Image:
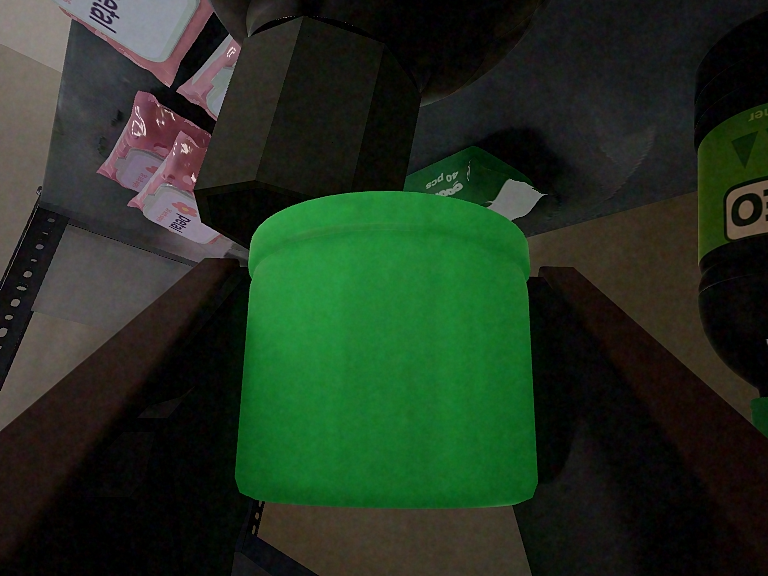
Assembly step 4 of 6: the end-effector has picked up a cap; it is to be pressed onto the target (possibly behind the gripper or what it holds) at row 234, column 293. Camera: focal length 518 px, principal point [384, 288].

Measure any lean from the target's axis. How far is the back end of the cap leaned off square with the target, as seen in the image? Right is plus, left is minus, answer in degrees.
9°

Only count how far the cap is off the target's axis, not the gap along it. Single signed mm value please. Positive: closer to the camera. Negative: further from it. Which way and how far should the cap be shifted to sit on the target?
-6.3

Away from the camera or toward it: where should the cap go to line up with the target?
Away from it

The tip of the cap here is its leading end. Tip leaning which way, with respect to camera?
Away from the camera.

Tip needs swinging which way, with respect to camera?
Toward the camera.

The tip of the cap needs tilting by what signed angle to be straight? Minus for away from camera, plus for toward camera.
+3°

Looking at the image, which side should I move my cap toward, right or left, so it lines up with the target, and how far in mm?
Left, 11.5 mm
